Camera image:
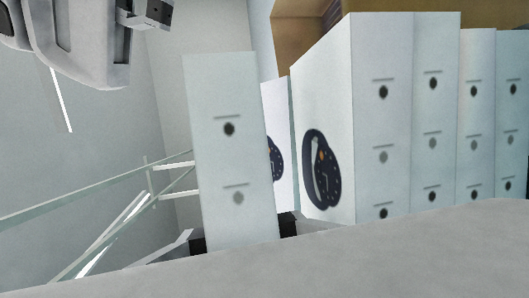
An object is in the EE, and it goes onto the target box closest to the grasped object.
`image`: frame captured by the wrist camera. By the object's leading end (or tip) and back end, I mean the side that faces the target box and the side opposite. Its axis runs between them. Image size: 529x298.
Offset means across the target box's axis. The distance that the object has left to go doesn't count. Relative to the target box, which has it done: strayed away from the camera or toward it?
away
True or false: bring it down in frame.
False
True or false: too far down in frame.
True
